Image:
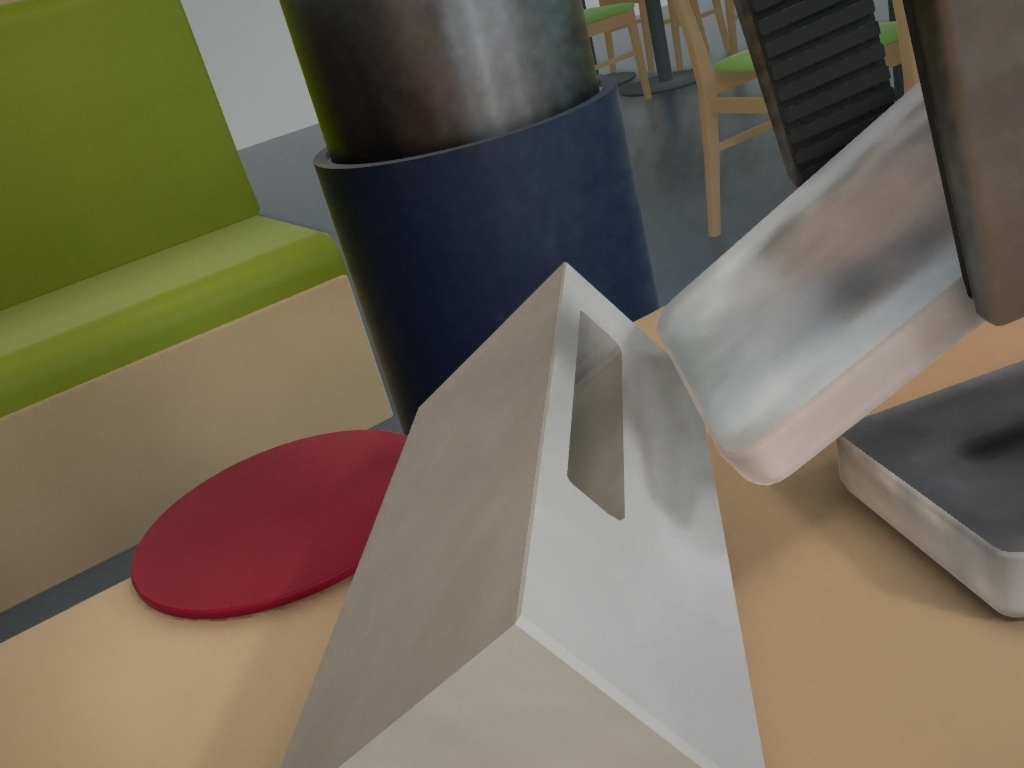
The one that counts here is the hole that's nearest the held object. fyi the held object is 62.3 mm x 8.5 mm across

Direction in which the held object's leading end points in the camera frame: [-0.72, 0.65, 0.25]
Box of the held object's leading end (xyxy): [651, 323, 751, 489]
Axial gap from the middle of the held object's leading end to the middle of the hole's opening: 12.4 mm
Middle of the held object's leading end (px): (695, 396)
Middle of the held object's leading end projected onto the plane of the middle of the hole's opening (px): (644, 439)
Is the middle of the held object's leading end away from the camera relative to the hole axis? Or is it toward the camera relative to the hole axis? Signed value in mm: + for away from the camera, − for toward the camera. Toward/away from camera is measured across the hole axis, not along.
4.3
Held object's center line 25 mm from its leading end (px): (809, 300)
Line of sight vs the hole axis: 70.3°
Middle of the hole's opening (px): (599, 400)
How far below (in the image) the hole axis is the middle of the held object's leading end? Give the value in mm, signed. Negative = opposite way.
10.6
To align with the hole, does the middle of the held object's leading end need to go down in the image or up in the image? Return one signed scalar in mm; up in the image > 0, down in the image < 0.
10.6
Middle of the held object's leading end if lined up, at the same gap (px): (649, 355)
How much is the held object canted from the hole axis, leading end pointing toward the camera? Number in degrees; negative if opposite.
8.2
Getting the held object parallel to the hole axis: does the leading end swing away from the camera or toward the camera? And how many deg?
Away, 8.2°
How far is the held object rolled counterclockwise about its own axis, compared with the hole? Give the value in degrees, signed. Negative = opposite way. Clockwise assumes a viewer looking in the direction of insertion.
4.8
